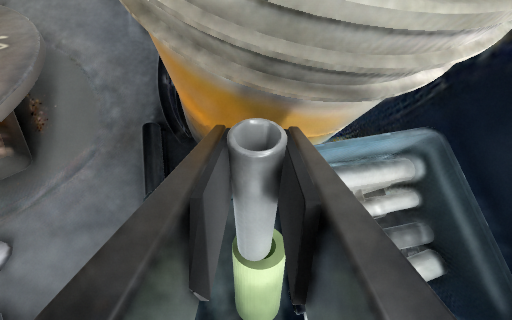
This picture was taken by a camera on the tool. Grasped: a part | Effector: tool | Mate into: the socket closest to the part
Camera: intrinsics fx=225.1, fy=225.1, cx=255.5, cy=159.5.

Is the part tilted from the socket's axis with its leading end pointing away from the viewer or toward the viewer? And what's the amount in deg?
Away, 15°
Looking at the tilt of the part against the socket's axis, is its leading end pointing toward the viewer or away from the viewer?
Away
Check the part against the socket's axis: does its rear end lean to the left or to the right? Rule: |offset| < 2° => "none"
none
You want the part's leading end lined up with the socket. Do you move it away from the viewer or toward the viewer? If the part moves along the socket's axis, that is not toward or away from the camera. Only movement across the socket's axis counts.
Away
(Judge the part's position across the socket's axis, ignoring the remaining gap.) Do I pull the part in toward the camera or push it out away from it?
Push it out away from the camera, 4.0 mm.
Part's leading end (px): (254, 244)
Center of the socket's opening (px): (259, 244)
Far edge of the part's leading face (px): (254, 229)
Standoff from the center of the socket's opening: 5.2 mm
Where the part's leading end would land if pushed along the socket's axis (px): (254, 250)
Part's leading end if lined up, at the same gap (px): (259, 238)
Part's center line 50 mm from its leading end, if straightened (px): (255, 171)
